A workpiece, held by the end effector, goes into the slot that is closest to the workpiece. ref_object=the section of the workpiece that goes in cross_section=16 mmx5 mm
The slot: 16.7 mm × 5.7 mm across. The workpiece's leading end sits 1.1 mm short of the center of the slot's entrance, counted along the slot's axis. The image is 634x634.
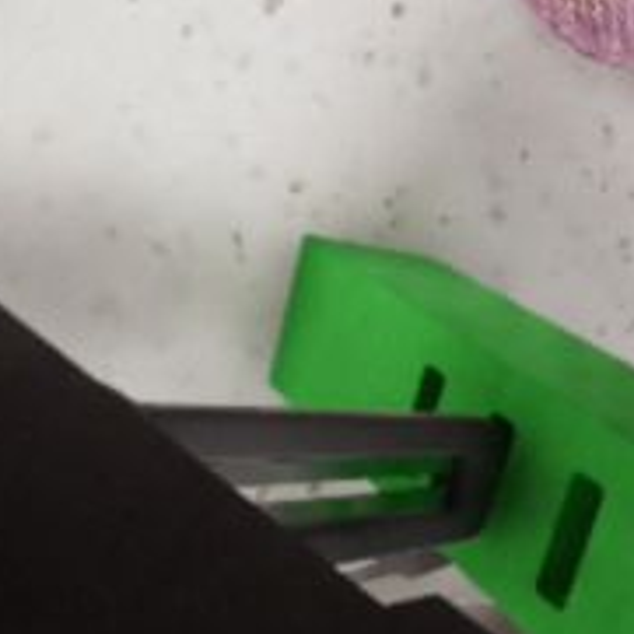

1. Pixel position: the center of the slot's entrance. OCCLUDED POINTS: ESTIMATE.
[486, 475]
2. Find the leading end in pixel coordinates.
[481, 475]
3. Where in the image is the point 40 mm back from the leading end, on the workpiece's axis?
[270, 492]
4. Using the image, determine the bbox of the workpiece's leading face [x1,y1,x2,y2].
[456, 419, 506, 533]
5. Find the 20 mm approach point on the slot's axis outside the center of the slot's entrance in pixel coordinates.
[355, 474]
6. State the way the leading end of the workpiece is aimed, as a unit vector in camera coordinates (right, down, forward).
[0.50, 0.04, 0.86]
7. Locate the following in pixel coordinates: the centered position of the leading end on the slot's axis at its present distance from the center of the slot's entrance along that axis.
[480, 475]
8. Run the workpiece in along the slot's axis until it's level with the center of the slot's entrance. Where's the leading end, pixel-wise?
[488, 476]
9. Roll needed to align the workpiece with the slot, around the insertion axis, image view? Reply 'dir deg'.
cw 13.9
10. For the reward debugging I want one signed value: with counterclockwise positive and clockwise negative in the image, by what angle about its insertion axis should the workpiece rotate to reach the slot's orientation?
-13.9°
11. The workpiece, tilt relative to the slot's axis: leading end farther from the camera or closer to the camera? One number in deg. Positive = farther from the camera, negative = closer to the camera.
21.7
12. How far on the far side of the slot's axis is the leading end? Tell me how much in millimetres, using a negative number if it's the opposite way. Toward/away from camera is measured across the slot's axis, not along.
-0.3
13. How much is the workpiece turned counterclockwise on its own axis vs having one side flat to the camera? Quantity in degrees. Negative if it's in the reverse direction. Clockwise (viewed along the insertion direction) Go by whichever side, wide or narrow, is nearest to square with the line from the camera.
-16.1
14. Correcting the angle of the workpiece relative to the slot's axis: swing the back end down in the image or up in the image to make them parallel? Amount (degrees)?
Up, 2.6 degrees
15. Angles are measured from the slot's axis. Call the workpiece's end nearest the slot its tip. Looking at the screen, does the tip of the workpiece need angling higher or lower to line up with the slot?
Lower
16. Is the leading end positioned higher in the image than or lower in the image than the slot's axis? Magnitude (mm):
0.0 mm
